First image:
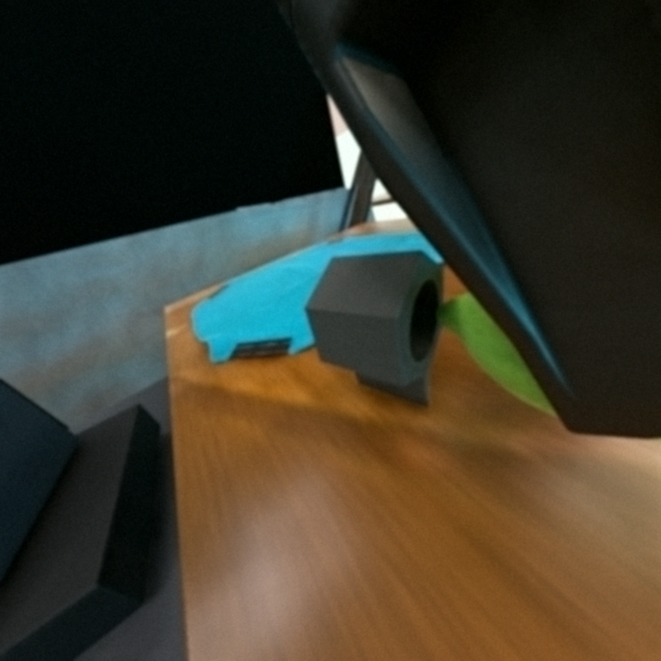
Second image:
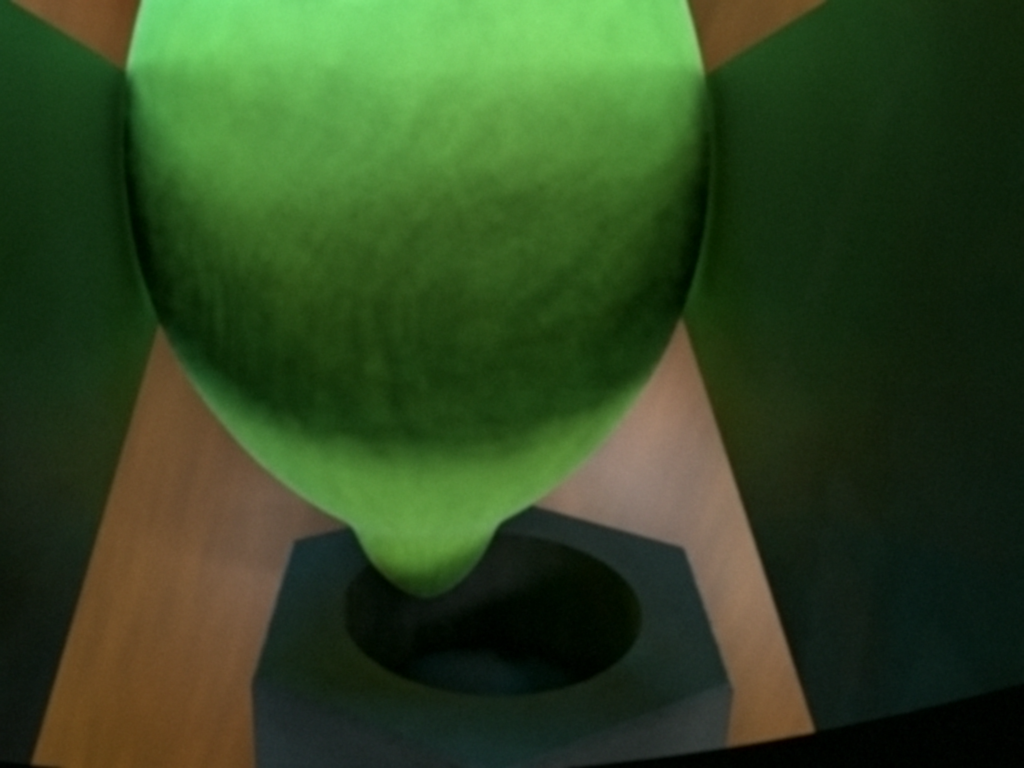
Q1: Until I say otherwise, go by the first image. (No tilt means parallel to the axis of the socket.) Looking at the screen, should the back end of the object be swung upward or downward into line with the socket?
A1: upward
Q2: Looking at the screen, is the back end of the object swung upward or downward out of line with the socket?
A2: downward
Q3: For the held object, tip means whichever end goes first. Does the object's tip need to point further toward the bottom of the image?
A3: Yes
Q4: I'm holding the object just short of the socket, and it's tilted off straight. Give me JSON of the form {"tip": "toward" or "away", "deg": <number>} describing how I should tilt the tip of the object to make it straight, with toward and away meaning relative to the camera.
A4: {"tip": "away", "deg": 2.7}
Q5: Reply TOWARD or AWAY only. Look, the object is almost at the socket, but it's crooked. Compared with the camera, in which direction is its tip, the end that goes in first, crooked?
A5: TOWARD
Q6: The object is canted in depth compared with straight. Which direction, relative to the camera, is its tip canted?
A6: Toward the camera
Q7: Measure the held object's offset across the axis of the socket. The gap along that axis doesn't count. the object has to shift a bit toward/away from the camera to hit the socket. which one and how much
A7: toward, 5 mm
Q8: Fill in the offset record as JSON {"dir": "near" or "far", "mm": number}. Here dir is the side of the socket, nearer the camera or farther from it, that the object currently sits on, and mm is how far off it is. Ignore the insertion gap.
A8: {"dir": "far", "mm": 5}
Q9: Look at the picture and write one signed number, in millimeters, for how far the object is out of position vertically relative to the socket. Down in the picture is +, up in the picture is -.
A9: -4 mm
